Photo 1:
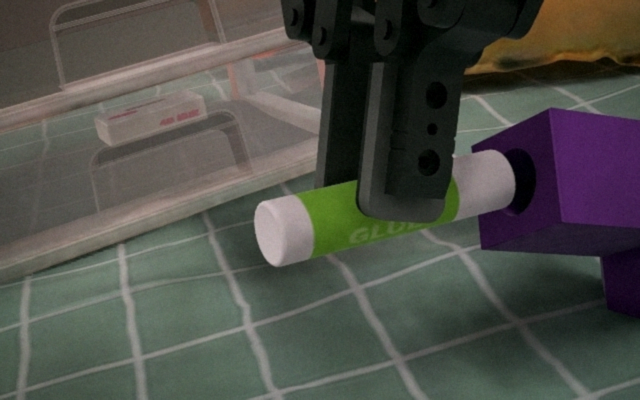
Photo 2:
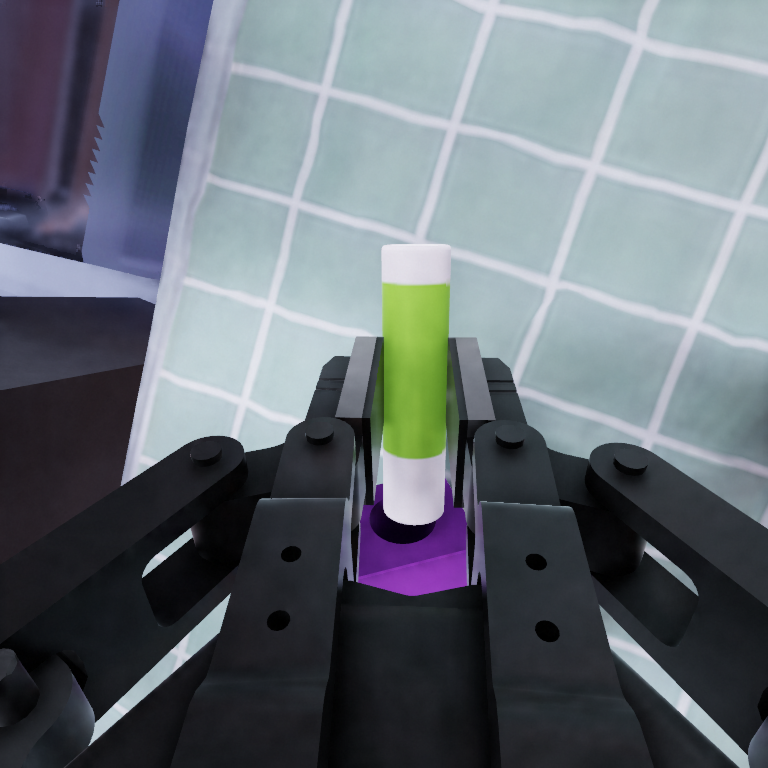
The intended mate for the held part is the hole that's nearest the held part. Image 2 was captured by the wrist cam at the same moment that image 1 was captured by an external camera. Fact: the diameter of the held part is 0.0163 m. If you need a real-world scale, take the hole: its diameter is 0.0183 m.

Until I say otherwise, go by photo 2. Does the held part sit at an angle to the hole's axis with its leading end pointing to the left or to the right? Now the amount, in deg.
0°

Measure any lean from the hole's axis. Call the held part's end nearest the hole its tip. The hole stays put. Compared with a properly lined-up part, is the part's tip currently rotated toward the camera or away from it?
The tip is rotated 16° toward the camera.

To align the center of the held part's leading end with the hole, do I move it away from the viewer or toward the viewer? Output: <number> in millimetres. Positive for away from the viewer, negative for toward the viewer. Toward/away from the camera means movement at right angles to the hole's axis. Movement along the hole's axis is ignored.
0
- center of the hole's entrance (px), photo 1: (514, 181)
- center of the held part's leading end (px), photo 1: (497, 178)
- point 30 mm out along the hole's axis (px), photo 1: (421, 172)
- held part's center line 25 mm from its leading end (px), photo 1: (421, 197)
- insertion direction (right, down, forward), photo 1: [0.88, 0.07, 0.47]
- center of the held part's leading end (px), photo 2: (413, 510)
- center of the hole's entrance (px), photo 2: (402, 517)
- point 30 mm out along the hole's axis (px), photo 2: (402, 430)
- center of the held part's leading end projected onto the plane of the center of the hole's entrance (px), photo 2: (413, 519)
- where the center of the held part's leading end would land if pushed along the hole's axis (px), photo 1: (507, 179)

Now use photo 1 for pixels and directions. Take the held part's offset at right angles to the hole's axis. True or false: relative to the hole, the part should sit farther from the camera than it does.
False
